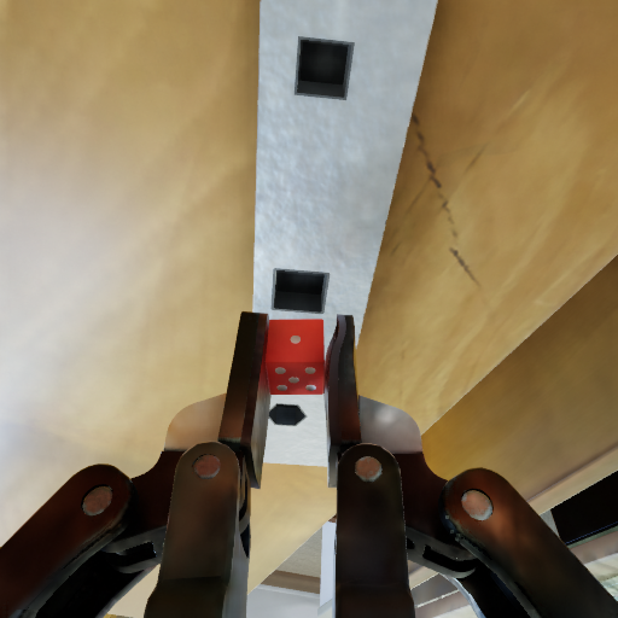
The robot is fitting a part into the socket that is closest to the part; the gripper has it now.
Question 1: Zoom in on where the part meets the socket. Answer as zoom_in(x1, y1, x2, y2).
zoom_in(200, 220, 400, 420)
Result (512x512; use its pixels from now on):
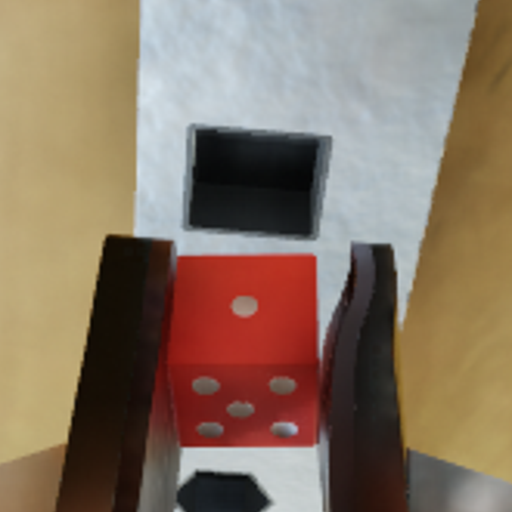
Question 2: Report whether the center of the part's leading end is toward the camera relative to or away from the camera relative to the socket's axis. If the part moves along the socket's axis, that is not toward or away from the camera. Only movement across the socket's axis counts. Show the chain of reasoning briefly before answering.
Leading end at (248, 297), socket at (255, 184)
Gap along the axis ≈ 21.9 mm
Pushed straight in, it lands at (255, 165)
Its miss has a component of 20.0 px toward the camera
Scale that way ≈ 6.46 px/mm
Offset = 20.0 / 6.46 = 3.1 mm
Answer: Toward
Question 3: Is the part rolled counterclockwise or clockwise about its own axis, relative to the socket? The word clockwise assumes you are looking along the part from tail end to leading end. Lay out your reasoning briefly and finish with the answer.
Across its leading end, its midline runs from (181, 297) to (316, 296)
Matched to the socket, that would run from (180, 292) to (316, 301)
So it's rolled about 6° counterclockwise
Answer: Counterclockwise
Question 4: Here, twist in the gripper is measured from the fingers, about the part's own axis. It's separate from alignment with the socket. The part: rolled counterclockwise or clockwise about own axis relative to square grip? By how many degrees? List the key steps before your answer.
Across its leading end, its midline runs from (181, 297) to (316, 296)
Square in the fingers, that would run from (181, 297) to (316, 297)
So it's rolled about 0°
Answer: 0°
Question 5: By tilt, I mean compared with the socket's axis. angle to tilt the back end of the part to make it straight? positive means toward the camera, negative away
+4°
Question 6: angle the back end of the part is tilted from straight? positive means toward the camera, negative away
-4°
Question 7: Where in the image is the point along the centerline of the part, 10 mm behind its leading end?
(246, 373)
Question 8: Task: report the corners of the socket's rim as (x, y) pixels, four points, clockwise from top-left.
(194, 129), (326, 140), (311, 236), (187, 226)
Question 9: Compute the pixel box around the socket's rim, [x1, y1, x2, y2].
[187, 129, 326, 236]
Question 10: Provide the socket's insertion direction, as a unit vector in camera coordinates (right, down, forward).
[0.02, -0.67, 0.74]
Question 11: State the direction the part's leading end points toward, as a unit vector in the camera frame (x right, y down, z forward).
[0.01, -0.72, 0.69]
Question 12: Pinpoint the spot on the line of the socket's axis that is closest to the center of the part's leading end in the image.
(248, 317)
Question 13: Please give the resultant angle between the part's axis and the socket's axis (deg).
4
